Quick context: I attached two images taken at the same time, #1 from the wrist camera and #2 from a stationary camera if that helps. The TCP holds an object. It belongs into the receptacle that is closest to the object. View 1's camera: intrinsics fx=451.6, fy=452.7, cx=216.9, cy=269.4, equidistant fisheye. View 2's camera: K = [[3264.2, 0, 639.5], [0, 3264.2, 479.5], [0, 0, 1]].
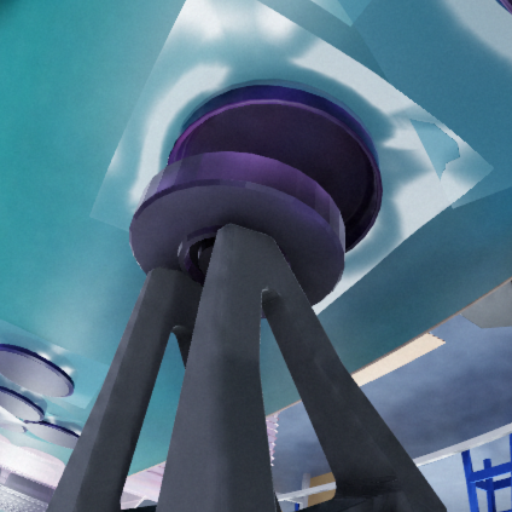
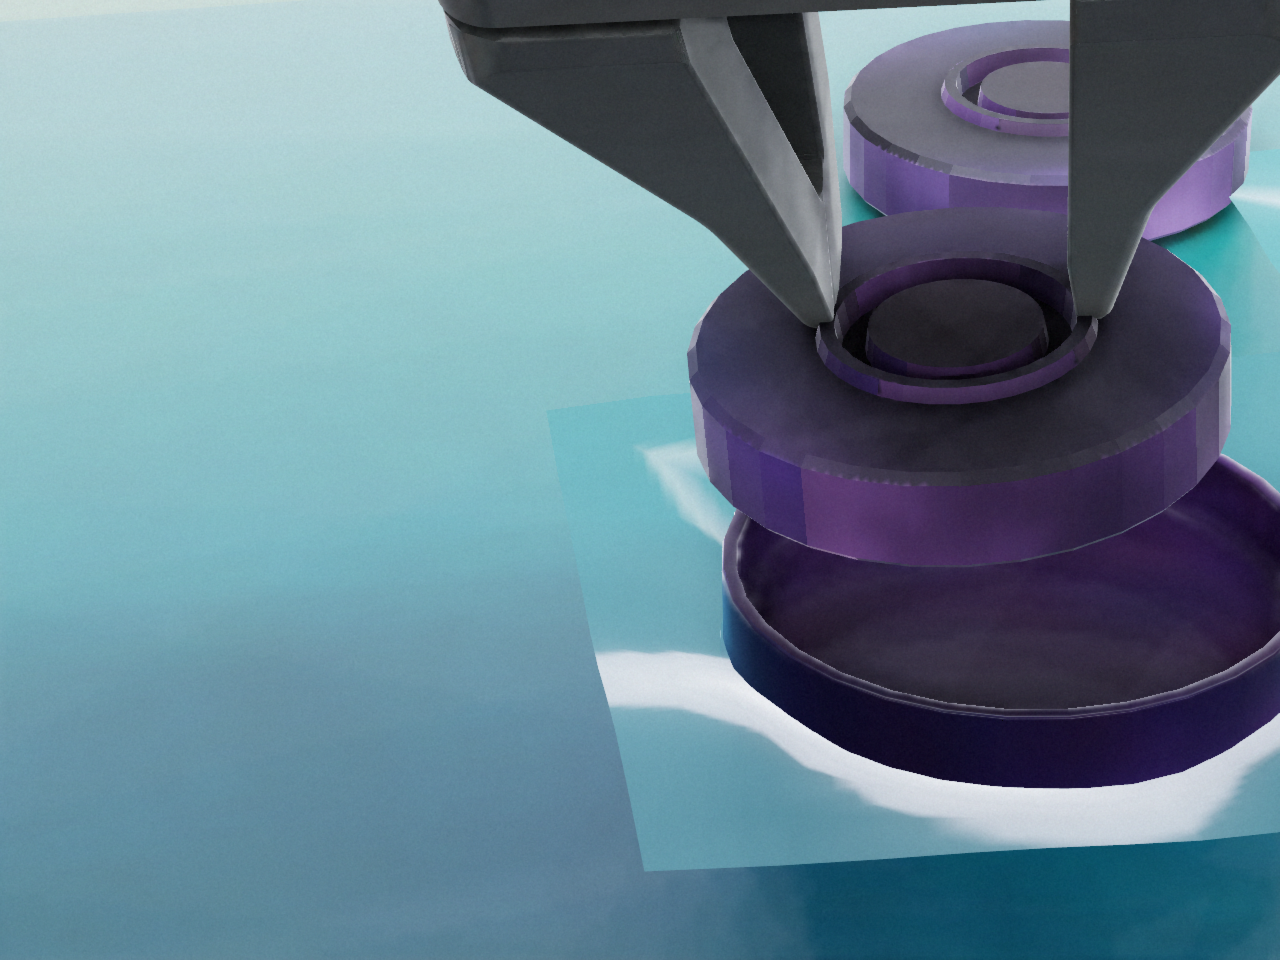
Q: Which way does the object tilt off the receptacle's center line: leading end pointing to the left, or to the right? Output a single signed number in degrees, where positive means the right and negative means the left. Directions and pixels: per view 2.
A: +4
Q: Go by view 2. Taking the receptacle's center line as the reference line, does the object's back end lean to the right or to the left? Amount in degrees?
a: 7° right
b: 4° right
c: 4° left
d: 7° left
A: c
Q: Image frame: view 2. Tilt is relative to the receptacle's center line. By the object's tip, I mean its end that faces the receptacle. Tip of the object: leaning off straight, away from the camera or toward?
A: Away
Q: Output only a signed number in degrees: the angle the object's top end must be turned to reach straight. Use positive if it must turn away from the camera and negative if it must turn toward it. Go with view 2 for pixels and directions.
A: 3
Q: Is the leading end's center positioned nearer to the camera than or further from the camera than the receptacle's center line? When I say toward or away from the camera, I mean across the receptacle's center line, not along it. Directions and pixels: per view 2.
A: further
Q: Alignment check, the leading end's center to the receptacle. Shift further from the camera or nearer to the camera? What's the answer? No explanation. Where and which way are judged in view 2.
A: nearer
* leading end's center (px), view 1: [240, 228]
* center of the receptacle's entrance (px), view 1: [272, 197]
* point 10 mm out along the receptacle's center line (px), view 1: [268, 221]
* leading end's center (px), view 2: [961, 431]
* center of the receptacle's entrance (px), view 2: [1018, 550]
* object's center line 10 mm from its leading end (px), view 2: [957, 347]
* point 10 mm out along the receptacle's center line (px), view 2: [1021, 466]
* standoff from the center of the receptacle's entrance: 11.7 mm
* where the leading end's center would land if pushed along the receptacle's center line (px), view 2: [959, 528]
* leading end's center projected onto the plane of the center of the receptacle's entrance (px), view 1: [246, 199]
